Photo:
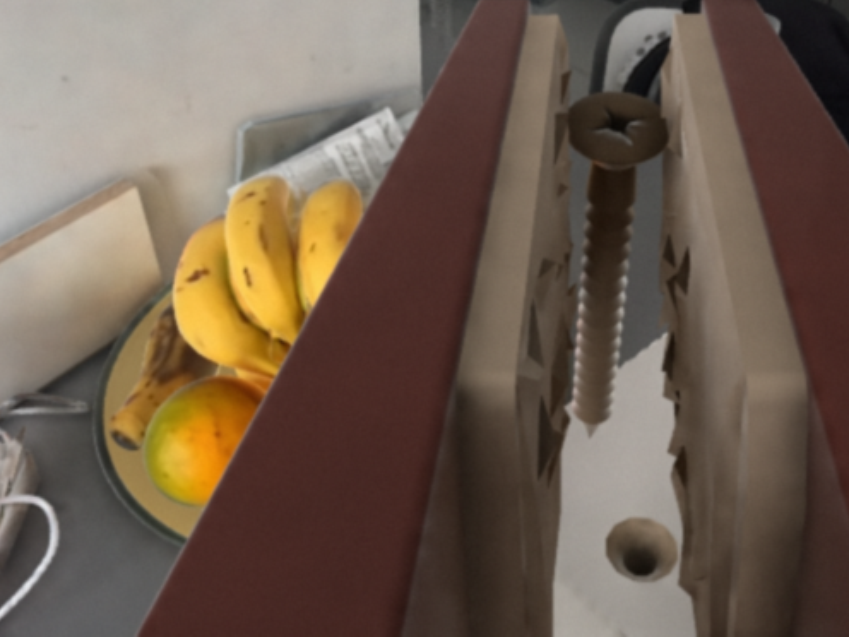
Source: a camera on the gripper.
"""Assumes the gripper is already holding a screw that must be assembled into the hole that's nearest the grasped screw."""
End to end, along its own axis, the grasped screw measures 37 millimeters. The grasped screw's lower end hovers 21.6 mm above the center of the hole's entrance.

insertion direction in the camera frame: [-0.04, 0.83, 0.55]
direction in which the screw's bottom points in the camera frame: [-0.03, 0.76, 0.65]
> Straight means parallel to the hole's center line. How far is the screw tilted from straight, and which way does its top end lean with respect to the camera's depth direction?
6.6 degrees, top end toward the camera
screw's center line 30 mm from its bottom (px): (611, 195)
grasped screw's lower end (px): (589, 438)
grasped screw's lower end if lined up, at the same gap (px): (663, 407)
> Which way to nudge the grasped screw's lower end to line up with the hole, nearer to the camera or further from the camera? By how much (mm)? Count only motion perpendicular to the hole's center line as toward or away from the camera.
further, 4.9 mm
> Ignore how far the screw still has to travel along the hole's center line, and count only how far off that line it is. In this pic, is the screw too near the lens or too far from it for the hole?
Too near
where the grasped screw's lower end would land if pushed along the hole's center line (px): (576, 580)
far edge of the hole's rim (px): (644, 522)
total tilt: 6.6 degrees
